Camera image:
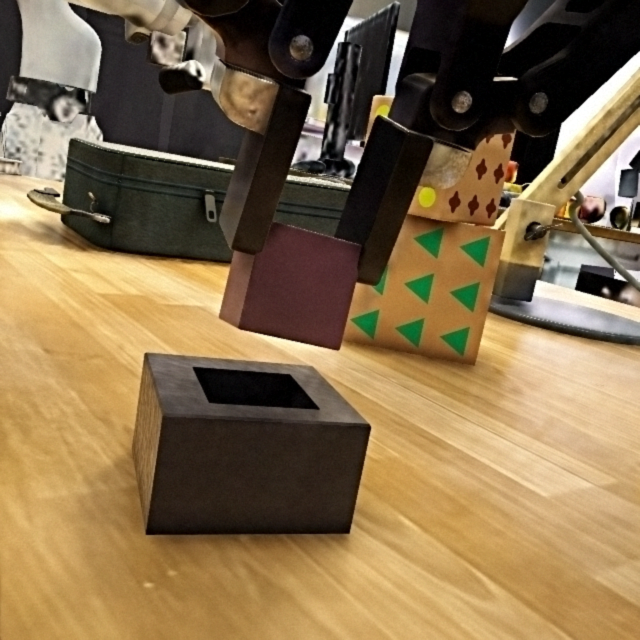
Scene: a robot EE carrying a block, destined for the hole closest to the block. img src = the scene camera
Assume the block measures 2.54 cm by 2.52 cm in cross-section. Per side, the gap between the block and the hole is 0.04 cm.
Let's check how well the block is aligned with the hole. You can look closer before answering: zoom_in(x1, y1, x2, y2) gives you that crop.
zoom_in(70, 190, 360, 480)
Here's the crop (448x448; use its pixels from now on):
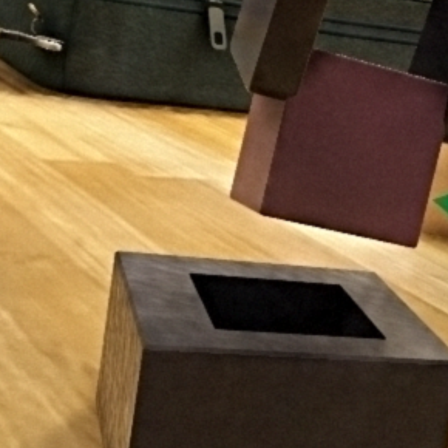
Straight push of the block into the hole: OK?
No. Tilt the block's rear end 4 deg left and 10 deg closer to the camera, pivoting on its leading end. Shift the block 3.4 mm left and 6.5 mm closer to the camera. Then push it straight in.
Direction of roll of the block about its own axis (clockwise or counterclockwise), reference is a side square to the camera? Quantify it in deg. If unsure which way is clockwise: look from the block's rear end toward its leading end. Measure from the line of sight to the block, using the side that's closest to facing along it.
Counterclockwise, 16 deg
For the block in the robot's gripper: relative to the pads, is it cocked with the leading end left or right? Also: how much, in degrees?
0 deg
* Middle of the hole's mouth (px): [283, 304]
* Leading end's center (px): [318, 222]
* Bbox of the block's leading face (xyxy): [228, 198, 417, 249]
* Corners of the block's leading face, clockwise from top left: [228, 198], [368, 229], [417, 249], [259, 215]
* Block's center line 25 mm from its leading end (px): [354, 71]
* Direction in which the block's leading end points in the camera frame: [-0.23, 0.97, 0.02]
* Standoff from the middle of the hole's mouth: 12.5 mm
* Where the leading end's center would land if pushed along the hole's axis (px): [306, 296]
